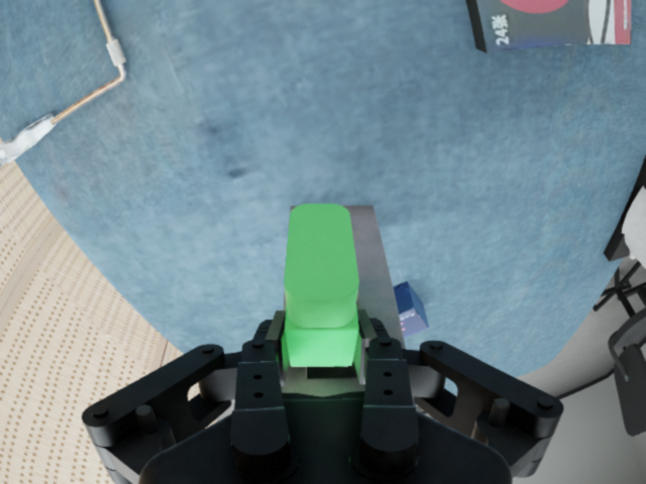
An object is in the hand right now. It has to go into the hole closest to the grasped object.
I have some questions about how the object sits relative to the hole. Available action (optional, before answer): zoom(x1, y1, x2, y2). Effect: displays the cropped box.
zoom(220, 180, 450, 410)
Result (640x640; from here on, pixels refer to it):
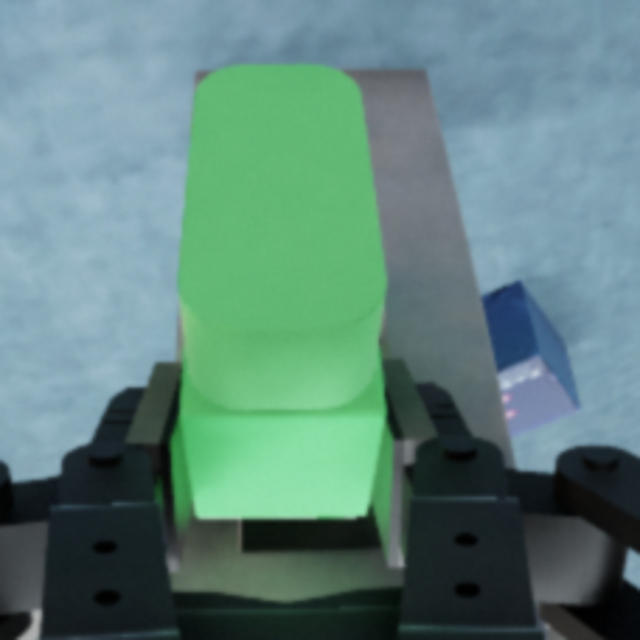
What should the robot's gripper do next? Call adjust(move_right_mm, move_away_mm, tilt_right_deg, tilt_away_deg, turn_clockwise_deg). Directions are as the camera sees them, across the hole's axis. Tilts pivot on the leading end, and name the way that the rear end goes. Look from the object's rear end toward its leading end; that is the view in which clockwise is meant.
adjust(8.1, -3.0, 0, -1, -1)
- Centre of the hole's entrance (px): [318, 406]
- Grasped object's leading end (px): [279, 379]
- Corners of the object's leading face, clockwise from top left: [207, 264], [346, 264], [368, 518], [195, 520]
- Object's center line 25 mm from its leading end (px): [280, 301]
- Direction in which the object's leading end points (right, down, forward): [-0.02, 0.74, 0.67]
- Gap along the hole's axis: 4.8 mm
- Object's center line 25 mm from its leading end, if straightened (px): [280, 304]
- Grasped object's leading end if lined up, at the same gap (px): [319, 393]
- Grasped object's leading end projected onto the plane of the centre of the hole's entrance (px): [279, 392]
